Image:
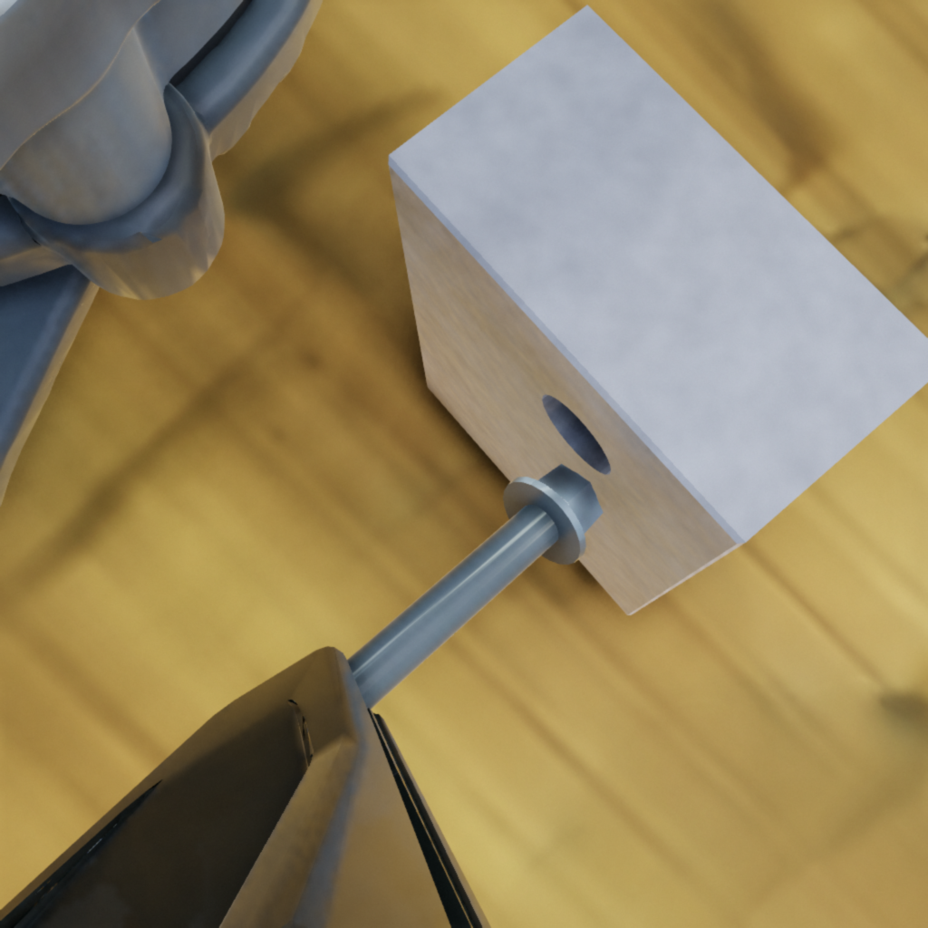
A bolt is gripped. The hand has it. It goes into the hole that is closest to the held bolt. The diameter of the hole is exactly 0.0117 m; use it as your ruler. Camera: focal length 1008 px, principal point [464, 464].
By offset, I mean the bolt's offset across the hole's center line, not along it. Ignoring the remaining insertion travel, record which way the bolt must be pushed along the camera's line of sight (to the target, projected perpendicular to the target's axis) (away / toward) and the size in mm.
Away, 8.8 mm
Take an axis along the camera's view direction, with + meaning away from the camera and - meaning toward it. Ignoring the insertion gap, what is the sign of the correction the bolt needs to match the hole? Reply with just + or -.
+
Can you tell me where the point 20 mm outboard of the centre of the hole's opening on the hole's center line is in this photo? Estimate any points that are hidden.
[442, 546]
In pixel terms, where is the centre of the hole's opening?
[575, 434]
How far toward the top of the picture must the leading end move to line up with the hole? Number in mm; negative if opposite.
4.8
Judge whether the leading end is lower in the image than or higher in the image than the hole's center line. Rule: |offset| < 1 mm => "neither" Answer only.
lower
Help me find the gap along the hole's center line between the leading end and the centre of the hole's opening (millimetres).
5.9
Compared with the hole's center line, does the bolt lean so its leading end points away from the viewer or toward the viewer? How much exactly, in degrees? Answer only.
20° away
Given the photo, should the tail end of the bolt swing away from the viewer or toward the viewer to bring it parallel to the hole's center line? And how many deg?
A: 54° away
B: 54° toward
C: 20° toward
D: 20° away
D
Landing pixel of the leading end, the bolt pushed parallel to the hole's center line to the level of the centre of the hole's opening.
[619, 455]
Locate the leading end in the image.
[578, 490]
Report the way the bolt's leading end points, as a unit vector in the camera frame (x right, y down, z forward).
[0.69, -0.55, 0.47]
